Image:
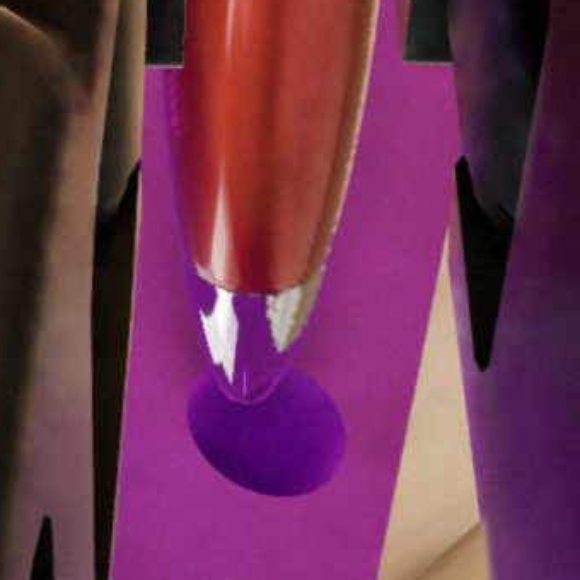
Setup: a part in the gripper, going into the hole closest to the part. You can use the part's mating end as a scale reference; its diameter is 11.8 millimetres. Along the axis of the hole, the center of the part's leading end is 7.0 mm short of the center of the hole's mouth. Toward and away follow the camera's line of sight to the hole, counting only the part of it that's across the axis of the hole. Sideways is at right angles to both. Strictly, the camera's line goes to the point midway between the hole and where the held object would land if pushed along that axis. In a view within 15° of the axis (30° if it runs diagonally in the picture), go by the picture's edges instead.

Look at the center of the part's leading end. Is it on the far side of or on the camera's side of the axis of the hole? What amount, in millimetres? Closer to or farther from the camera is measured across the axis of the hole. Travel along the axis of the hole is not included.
camera's side, 3.8 mm

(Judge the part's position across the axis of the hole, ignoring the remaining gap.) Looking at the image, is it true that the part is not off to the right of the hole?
Yes

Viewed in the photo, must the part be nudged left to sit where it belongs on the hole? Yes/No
No

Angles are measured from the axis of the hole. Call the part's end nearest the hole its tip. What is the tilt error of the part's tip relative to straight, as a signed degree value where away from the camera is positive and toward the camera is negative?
+5°

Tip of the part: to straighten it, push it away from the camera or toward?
Toward

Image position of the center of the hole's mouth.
[267, 424]

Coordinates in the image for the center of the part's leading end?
[246, 385]

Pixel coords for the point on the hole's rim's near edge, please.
[238, 485]

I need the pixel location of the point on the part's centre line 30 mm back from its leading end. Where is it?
[267, 70]

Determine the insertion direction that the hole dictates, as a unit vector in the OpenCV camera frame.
[-0.28, 0.77, 0.57]

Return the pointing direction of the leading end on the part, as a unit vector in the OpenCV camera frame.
[-0.04, 0.80, 0.59]

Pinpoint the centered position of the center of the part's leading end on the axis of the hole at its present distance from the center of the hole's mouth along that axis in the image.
[295, 364]

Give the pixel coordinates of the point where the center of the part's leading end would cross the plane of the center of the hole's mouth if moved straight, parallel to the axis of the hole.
[218, 445]

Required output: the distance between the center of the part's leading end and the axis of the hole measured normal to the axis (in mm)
4.6 mm
